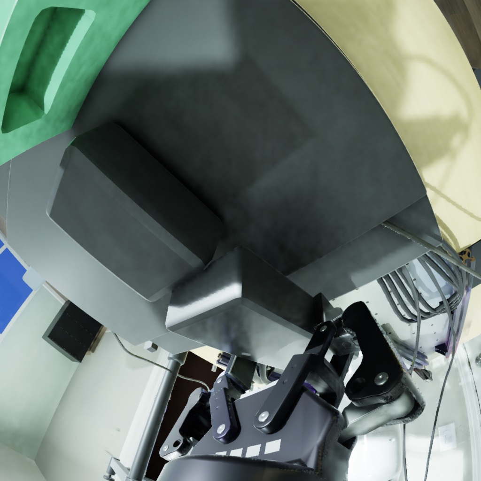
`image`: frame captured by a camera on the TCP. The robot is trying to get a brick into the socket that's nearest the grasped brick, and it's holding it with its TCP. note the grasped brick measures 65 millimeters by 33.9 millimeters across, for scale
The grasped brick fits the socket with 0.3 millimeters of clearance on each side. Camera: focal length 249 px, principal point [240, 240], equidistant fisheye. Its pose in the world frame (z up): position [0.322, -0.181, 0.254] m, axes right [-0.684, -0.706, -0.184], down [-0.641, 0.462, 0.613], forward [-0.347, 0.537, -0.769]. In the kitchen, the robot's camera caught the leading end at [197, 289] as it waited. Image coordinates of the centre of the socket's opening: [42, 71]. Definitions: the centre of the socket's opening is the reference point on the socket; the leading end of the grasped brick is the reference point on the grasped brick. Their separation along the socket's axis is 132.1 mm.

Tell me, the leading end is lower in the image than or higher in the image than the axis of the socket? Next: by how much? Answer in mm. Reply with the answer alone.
25.4 mm lower

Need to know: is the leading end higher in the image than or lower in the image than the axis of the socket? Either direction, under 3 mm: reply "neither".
Lower

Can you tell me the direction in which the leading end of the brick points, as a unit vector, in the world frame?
[0.98, -0.04, 0.21]

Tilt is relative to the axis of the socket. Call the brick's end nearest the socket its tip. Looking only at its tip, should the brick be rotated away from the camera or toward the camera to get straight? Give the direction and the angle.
Away from the camera, 10.4°

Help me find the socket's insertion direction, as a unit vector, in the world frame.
[1.00, 0.00, 0.00]

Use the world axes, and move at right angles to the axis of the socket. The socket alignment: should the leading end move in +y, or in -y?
-y

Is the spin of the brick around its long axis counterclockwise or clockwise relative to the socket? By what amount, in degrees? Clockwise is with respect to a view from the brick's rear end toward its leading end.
1.2° clockwise

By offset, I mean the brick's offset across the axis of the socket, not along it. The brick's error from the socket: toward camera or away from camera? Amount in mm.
Away from camera, 24.5 mm.

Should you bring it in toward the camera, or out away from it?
In toward the camera
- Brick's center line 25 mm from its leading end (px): [230, 306]
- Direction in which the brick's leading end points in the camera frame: [-0.68, -0.52, -0.52]
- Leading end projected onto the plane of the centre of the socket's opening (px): [23, 128]
